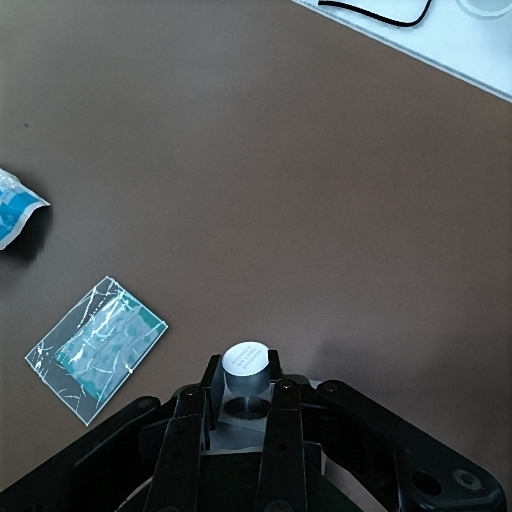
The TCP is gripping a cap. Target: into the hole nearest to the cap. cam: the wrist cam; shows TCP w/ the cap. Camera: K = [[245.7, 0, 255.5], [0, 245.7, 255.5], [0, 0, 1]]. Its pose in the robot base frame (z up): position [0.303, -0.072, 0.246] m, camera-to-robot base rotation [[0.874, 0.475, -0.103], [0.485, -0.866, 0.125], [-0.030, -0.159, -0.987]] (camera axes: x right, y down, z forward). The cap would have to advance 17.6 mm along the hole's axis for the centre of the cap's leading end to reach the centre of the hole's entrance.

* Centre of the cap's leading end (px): (249, 377)
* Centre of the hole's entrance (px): (248, 407)
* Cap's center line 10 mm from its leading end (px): (247, 364)
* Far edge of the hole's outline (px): (249, 397)
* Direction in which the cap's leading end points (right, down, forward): [0.12, 0.95, 0.29]
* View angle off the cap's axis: 47°

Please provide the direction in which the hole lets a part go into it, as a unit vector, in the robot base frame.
[0.45, -0.89, 0.00]

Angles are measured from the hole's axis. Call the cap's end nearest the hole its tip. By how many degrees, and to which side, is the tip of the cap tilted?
9° to the right

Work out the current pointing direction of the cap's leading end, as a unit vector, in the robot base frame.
[0.53, -0.73, -0.44]

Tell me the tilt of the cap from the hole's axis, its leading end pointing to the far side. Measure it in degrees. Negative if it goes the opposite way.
26
